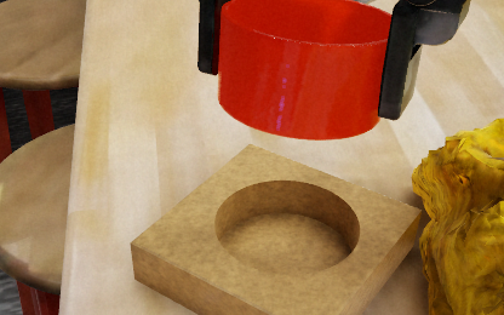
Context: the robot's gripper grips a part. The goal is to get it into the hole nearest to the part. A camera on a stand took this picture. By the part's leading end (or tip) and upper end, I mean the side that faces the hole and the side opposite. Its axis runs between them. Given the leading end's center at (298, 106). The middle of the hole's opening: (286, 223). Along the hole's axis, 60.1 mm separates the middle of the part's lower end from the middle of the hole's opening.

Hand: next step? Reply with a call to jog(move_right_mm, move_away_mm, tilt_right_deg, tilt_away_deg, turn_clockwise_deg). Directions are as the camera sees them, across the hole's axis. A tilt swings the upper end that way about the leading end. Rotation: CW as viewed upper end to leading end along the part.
jog(-1.1, 3.9, -4, -9, 0)
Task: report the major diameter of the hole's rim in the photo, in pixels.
146 px
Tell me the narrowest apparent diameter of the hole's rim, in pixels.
94 px
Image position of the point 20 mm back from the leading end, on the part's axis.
(306, 53)
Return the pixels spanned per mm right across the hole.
2.3
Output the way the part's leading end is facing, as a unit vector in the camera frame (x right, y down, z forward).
[-0.07, 0.83, 0.55]
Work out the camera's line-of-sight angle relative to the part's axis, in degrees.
68°
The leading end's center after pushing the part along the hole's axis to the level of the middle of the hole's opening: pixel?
(288, 230)
